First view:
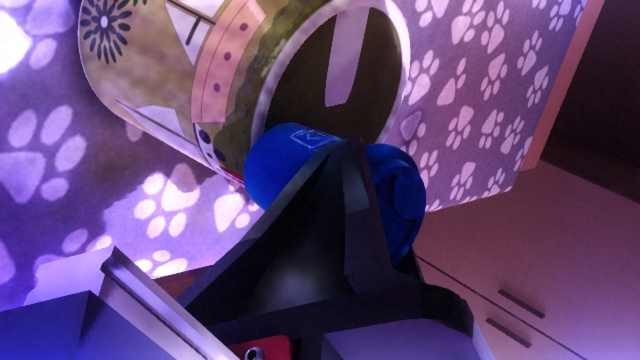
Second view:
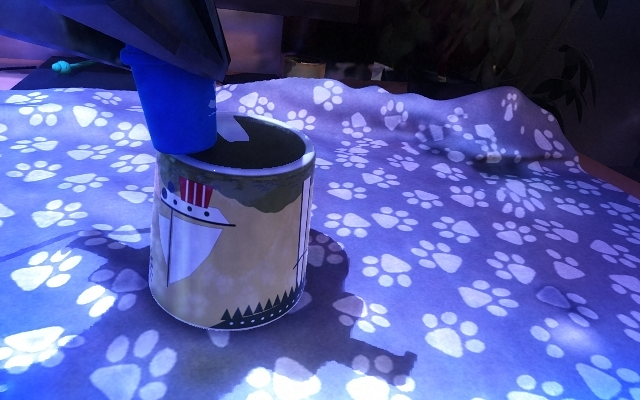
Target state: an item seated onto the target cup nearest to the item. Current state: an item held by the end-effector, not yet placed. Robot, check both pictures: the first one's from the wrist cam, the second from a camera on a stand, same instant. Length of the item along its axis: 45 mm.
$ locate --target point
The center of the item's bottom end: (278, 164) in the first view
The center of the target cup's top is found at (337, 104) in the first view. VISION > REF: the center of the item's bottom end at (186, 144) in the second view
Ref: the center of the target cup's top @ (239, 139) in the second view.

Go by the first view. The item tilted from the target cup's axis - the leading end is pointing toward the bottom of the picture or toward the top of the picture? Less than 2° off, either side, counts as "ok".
ok
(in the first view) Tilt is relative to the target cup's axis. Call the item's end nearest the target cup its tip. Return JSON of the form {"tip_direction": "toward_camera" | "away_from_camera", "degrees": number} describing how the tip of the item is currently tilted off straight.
{"tip_direction": "away_from_camera", "degrees": 8}
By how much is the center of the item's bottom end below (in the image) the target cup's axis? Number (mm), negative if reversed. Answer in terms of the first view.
25.1
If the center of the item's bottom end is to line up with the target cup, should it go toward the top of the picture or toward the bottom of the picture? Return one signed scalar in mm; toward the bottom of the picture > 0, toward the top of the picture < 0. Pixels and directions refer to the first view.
-25.1
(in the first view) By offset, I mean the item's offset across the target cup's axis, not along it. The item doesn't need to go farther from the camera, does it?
Yes, it does.
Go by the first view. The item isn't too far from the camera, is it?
No, it isn't.
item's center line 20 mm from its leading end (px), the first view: (321, 188)
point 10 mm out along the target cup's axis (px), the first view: (360, 115)
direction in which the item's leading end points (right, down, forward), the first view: [-0.64, -0.36, 0.68]
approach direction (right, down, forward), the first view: [-0.71, -0.42, 0.56]
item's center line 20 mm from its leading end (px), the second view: (178, 99)
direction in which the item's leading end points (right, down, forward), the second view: [0.01, 0.89, 0.45]
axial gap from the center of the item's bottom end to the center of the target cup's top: 4.5 mm
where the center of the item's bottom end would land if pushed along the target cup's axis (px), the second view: (186, 154)
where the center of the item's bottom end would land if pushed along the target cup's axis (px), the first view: (268, 158)
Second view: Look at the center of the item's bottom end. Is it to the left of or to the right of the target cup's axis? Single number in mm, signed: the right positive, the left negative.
-23.9
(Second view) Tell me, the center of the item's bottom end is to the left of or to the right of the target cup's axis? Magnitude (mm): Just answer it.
left, 23.9 mm
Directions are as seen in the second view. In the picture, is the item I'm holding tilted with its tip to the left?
No
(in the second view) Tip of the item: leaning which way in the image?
Right
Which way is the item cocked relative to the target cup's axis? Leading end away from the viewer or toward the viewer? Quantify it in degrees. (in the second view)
toward, 3°
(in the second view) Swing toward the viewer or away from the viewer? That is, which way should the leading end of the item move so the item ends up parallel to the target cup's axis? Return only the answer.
away
